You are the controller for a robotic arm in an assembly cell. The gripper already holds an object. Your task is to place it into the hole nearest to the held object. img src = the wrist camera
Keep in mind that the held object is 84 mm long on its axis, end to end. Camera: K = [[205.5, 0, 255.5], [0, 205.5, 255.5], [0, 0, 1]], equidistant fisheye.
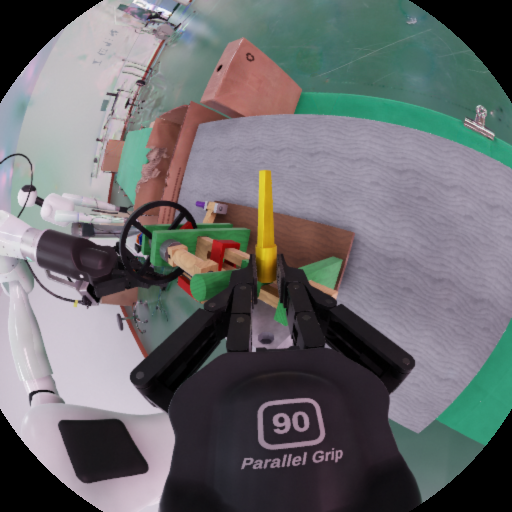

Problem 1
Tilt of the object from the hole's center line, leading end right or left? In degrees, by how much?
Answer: 0°
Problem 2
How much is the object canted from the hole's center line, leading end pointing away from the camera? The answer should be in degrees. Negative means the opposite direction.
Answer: -11
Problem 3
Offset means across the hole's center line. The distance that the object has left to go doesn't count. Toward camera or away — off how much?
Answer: 3 mm toward the camera.
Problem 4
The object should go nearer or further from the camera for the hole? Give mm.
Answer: Further, 3 mm.
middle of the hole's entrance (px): (266, 337)
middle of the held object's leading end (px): (266, 278)
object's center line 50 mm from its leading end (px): (265, 216)
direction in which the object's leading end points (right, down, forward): [0.02, 0.95, 0.32]
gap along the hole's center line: 81 mm
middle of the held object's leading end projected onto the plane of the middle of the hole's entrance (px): (266, 340)
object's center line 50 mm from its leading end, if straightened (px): (265, 219)
